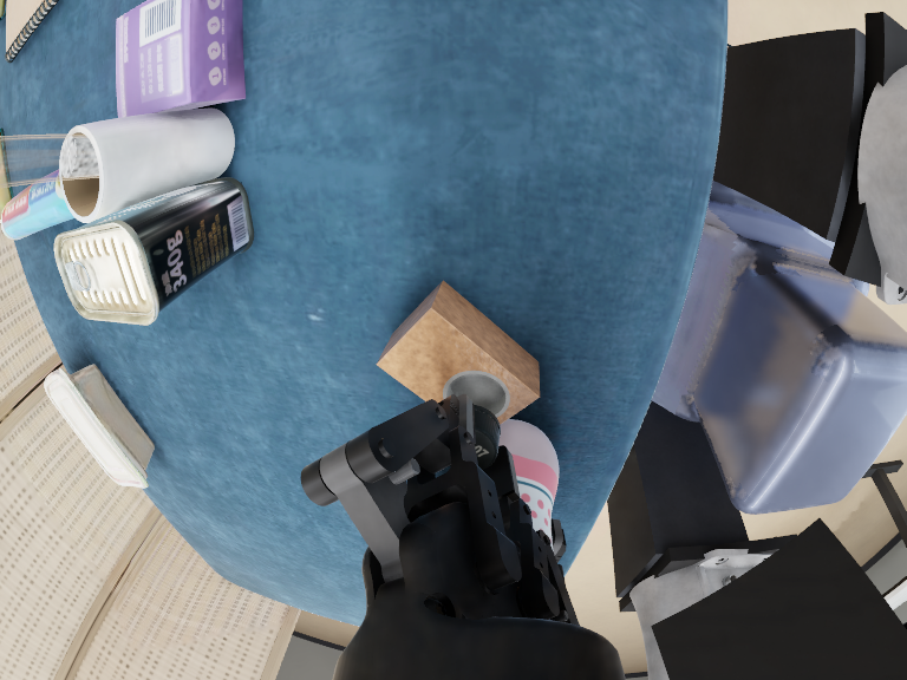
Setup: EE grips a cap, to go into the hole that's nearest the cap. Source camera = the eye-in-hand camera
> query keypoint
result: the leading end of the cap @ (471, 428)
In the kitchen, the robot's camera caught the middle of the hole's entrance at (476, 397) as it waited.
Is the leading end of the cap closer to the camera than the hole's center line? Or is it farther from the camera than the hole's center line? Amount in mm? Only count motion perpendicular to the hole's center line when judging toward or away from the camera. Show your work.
Leading end at (471, 428), hole at (476, 397)
Gap along the axis ≈ 20.2 mm
Pushed straight in, it lands at (475, 403)
Its miss has a component of 5.8 px farther from the camera
Scale that way ≈ 1.33 px/mm
Offset = 5.8 / 1.33 = 4.4 mm
=> farther, 4.4 mm
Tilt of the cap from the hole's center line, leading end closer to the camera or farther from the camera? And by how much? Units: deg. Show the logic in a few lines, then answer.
Leading end at (471, 428)
10 mm back along its center line: (469, 440)
If it were straight, that would be at (468, 442)
The difference has a component of 2.0 px closer to the camera
At about 1.32 px/mm, that's 2.0 / 1.32 = 1.5 mm
Its back end leans asin(1.5 / 10) = 9° that way, so its leading end points farther from the camera
=> farther, 9°
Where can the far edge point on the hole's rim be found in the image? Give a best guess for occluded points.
(472, 418)
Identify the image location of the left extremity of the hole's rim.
(446, 392)
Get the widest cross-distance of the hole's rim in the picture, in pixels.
59 px
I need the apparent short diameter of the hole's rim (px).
44 px
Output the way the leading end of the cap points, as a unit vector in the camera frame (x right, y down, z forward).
[0.15, -0.41, 0.90]
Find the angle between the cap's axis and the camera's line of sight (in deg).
37°
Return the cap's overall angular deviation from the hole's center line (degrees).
9°
